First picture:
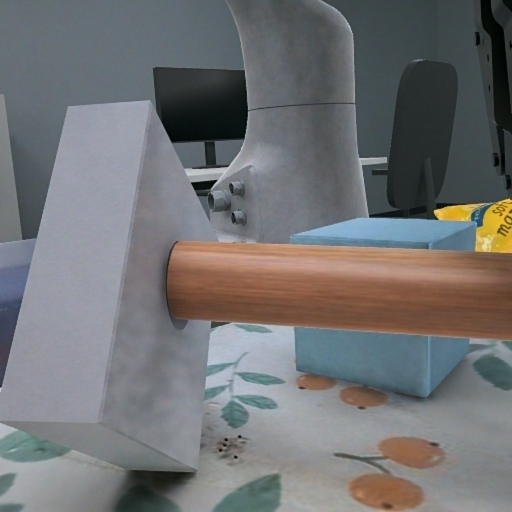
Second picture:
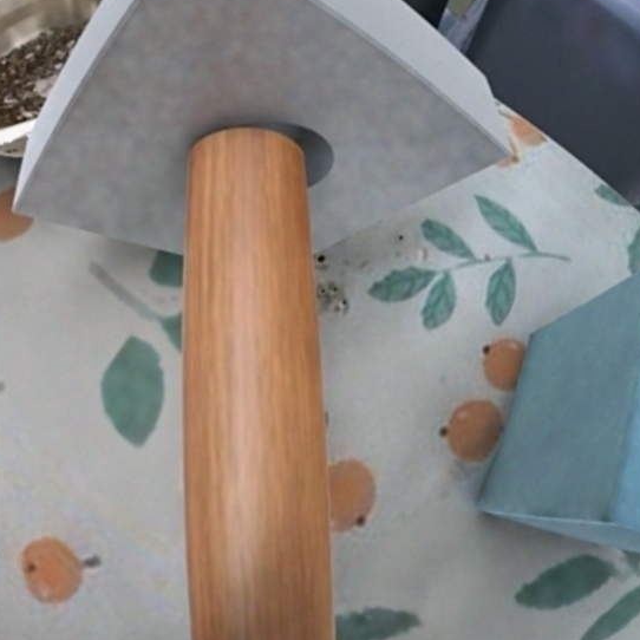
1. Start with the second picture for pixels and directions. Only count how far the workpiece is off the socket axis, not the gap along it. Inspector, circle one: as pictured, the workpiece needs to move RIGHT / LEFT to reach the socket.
Right

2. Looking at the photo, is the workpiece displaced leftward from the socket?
Yes

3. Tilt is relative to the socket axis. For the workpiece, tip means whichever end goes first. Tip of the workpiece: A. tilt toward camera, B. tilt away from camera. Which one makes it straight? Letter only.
B

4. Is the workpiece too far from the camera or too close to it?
Too close to the camera, by 3.3 mm.

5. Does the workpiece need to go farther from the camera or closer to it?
Farther from the camera, by 3.3 mm.
